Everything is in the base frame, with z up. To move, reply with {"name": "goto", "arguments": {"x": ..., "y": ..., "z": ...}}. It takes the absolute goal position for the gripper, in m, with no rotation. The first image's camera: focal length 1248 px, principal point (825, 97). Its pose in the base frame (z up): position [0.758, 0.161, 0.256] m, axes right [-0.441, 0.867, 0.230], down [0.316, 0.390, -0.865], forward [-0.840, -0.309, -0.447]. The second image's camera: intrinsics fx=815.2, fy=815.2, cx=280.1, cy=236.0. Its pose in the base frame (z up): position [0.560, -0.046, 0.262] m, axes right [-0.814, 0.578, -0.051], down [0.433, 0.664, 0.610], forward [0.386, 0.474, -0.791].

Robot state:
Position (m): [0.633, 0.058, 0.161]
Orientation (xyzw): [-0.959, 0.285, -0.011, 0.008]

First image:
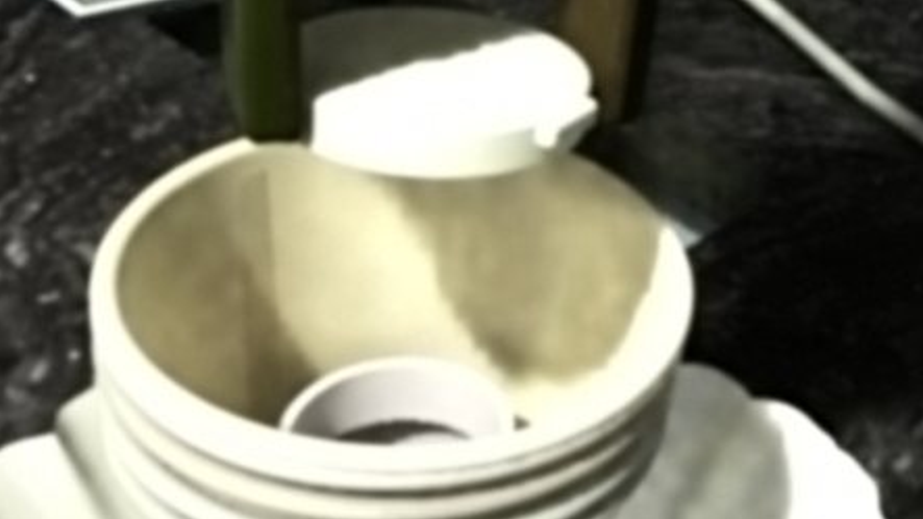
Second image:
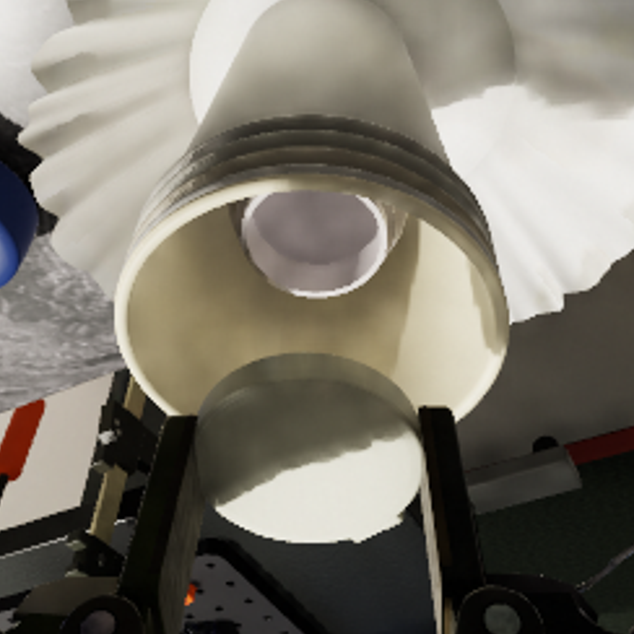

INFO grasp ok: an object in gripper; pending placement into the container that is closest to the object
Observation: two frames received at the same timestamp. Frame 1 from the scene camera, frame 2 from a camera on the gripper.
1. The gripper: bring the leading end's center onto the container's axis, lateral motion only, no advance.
{"name": "goto", "arguments": {"x": 0.634, "y": 0.058, "z": 0.161}}
